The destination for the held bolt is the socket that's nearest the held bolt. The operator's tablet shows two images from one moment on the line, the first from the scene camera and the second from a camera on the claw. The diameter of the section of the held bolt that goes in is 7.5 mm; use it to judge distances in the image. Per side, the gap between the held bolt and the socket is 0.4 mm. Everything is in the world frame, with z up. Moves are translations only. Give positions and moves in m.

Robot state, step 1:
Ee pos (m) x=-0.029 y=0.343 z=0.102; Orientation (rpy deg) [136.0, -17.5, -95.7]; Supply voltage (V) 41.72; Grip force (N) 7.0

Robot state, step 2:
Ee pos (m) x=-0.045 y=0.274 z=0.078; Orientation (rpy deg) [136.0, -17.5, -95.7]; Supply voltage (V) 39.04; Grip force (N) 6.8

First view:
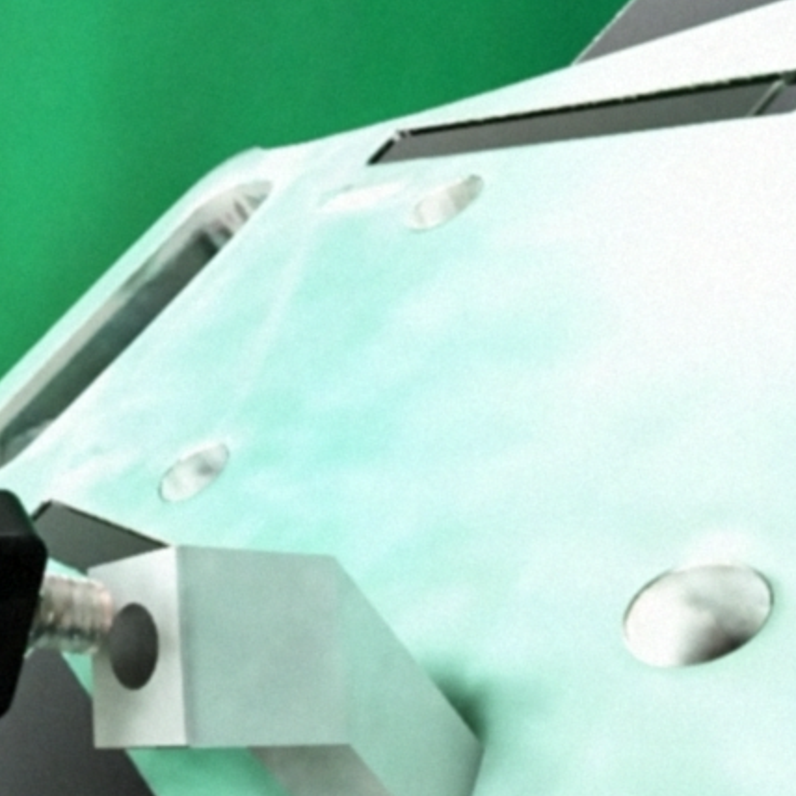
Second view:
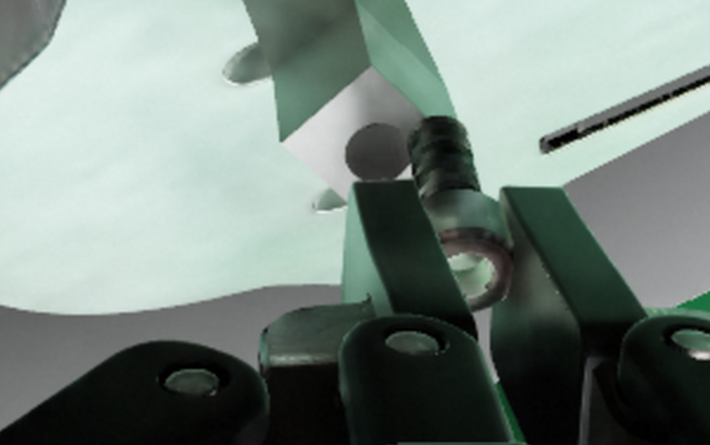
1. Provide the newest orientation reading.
[136.0, -17.5, -95.7]

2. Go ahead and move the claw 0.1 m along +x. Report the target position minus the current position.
x=0.100 y=0.000 z=0.000
